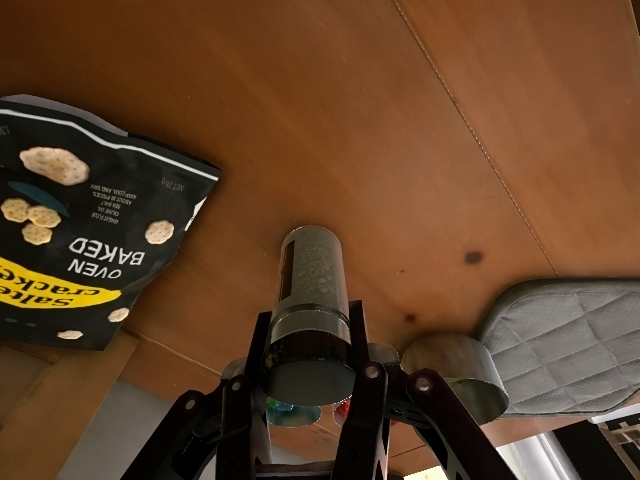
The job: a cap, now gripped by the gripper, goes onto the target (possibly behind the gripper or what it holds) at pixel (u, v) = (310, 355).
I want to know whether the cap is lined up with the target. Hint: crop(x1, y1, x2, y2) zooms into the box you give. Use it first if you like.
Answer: crop(230, 290, 390, 450)
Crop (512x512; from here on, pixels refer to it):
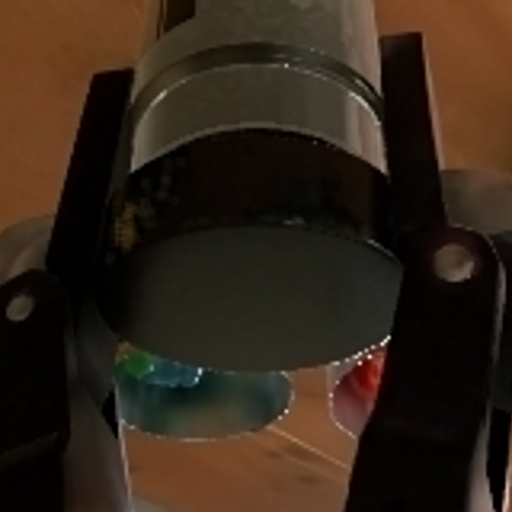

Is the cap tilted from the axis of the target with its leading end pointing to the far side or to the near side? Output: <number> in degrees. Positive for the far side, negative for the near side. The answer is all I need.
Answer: -4

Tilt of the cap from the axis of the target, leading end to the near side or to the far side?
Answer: Near side

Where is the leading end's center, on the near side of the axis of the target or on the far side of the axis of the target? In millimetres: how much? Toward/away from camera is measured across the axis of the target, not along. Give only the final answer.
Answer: Near side, 2.8 mm

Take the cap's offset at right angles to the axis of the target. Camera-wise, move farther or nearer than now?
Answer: Farther

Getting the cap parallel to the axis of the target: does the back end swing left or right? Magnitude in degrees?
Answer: 0°
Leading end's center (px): (257, 223)
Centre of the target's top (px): (258, 208)
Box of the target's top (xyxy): [127, 123, 388, 281]
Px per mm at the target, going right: 6.5
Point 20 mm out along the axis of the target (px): (256, 337)
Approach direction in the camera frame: [-0.01, -0.57, 0.82]
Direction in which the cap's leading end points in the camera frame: [-0.02, -0.63, 0.78]
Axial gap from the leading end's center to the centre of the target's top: 4.4 mm
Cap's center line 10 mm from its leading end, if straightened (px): (256, 287)
